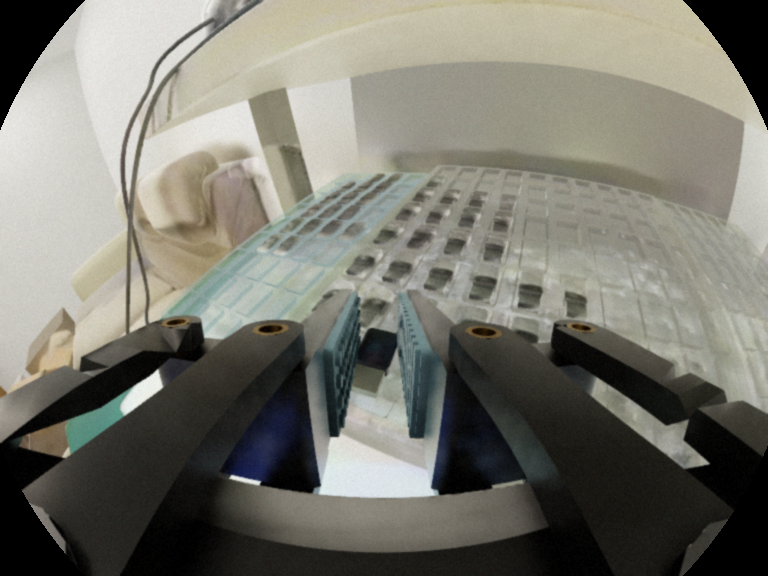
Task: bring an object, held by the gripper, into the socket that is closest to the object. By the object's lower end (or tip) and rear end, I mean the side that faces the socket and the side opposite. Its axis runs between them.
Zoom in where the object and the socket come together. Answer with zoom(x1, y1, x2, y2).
zoom(320, 310, 460, 450)
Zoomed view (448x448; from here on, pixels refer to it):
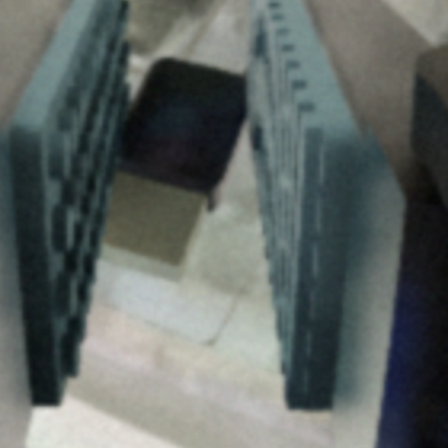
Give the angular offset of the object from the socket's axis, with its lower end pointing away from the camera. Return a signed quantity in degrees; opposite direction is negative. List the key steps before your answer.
If it were straight, the object would be seen about 36° from end-on
It's seen about 33° from end-on
Its rear end leans 36 - 33 = 3° closer to the camera, so its lower end points farther from the camera
Answer: +3
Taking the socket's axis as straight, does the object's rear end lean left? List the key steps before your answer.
Lower end at (171, 179)
10 mm back along its center line: (170, 133)
If it were straight, that would be at (155, 132)
The difference has a component of 13.4 px right
At about 8.48 px/mm, that's 13.4 / 8.48 = 1.6 mm
Its rear end leans asin(1.6 / 10) = 9° that way, so its lower end points left
Answer: No
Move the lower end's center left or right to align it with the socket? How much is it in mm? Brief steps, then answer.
Lower end at (171, 179), socket at (203, 217)
Gap along the axis ≈ 12.6 mm
Pushed straight in, it lands at (189, 230)
Its miss has a component of 16.7 px left
Scale that way ≈ 7.29 px/mm
Offset = 16.7 / 7.29 = 2.3 mm
Answer: Right, 2.3 mm
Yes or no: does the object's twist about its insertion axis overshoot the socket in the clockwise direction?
No
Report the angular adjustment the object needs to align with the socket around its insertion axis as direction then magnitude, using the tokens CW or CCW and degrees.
CW 9
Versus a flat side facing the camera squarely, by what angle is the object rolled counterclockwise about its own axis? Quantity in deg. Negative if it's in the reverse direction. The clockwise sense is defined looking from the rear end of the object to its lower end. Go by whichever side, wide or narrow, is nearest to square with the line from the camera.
-21
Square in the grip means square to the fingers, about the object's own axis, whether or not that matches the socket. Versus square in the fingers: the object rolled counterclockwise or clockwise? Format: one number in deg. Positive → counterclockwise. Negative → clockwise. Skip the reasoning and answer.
-18
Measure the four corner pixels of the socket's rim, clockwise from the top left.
(198, 107), (317, 142), (209, 347), (80, 293)
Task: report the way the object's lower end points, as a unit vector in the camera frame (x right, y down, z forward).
[-0.01, 0.75, 0.66]
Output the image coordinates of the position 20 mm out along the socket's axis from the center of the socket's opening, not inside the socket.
(175, 131)
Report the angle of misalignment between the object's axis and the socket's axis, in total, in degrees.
10 degrees
